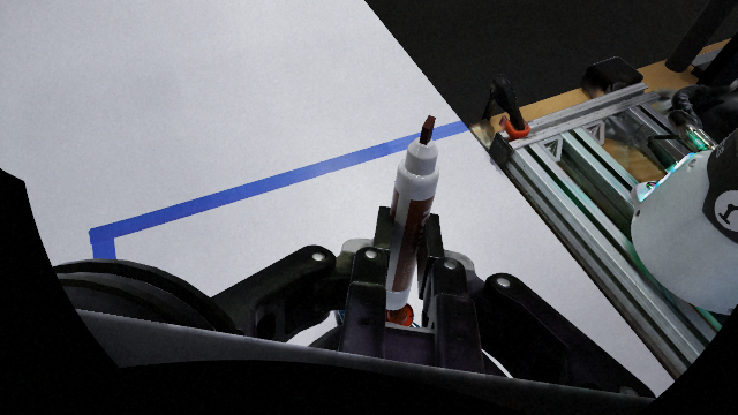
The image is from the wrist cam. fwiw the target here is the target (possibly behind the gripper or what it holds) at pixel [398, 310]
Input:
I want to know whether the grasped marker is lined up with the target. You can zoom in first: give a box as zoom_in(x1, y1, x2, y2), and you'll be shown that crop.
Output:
zoom_in(340, 230, 460, 350)
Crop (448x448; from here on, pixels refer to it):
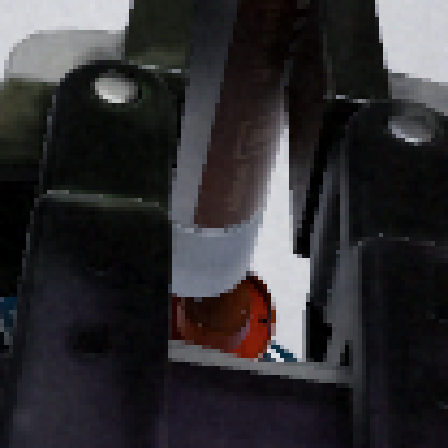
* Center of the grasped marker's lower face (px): [192, 246]
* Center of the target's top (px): [217, 300]
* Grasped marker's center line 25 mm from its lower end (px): [214, 142]
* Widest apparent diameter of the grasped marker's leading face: 122 px
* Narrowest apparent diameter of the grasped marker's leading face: 101 px
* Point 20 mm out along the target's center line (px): [231, 246]
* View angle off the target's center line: 22°
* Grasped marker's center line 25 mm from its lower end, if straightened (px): [207, 172]
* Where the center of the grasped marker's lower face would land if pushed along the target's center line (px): [190, 256]
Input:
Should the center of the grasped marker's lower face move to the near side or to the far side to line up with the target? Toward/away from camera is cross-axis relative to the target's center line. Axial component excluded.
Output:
Near side
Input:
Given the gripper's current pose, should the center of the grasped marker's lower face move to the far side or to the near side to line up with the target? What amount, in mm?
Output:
5.7 mm to the near side
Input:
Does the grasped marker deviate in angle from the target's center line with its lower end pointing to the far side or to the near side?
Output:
Near side
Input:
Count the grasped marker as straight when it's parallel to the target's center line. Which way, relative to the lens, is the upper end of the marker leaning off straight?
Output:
Away from the lens
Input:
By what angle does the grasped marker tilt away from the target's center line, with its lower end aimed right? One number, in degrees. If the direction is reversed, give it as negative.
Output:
0
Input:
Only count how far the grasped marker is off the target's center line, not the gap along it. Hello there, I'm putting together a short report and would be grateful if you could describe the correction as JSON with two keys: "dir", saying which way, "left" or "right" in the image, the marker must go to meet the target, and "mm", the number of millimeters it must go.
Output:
{"dir": "right", "mm": 5.4}
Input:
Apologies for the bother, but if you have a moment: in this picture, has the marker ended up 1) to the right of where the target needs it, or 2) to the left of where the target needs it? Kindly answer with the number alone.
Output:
2
